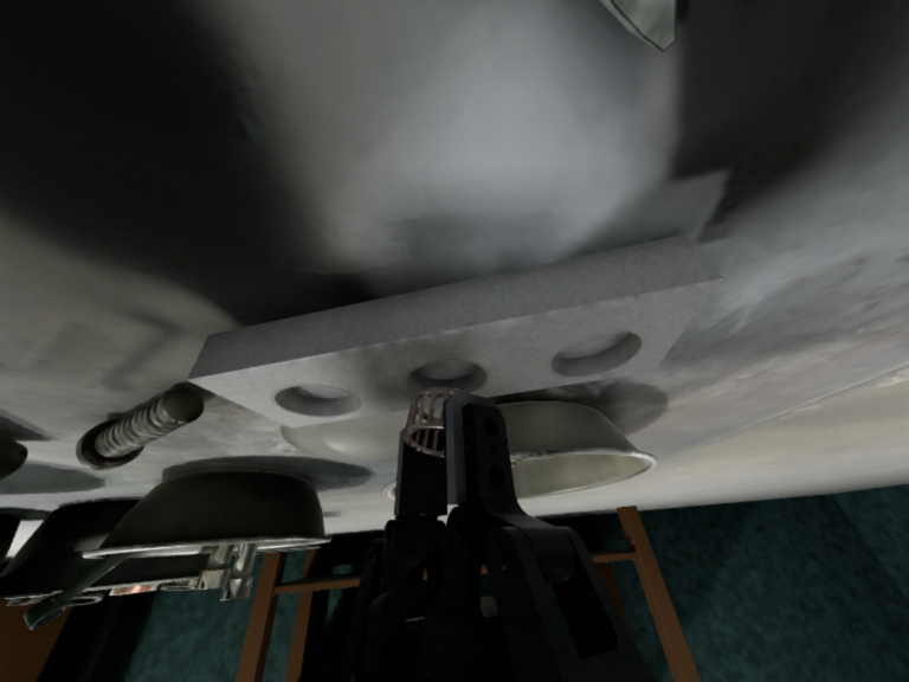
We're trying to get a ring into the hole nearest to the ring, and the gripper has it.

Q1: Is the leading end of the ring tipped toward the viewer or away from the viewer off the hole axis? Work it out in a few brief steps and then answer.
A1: Leading end at x=448, y=406
10 mm back along its center line: x=445, y=426
If it were straight, that would be at x=449, y=427
The difference has a component of 0.8 px toward the viewer
At about 0.75 px/mm, that's 0.8 / 0.75 = 1.1 mm
Its back end leans asin(1.1 / 10) = 6° that way, so its leading end points away from the viewer
Final answer: Away
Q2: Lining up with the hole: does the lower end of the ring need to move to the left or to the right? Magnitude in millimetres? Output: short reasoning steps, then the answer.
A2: Leading end at x=448, y=406, hole at x=447, y=381
Gap along the axis ≈ 11.6 mm
Pushed straight in, it lands at x=446, y=383
Its miss has a component of 1.1 px to the left
Scale that way ≈ 2.1 px/mm
Offset = 1.1 / 2.1 = 0.5 mm
Final answer: 0.5 mm right
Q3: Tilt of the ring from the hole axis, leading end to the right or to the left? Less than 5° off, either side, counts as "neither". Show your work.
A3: Leading end at x=448, y=406
10 mm back along its center line: x=445, y=426
If it were straight, that would be at x=449, y=427
The difference has a component of 4.3 px to the left
At about 2.29 px/mm, that's 4.3 / 2.29 = 1.9 mm
Its back end leans asin(1.9 / 10) = 11° that way, so its leading end points to the right
Final answer: Right
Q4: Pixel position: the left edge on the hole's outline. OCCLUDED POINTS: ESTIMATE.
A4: x=407, y=383
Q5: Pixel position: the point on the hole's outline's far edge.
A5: x=448, y=397
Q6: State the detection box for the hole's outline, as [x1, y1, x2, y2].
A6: [407, 360, 487, 397]
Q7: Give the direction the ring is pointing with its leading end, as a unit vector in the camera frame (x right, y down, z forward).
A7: [0.12, -0.76, 0.64]
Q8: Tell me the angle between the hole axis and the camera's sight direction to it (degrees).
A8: 63
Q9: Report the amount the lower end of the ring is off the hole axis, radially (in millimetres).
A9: 2.1
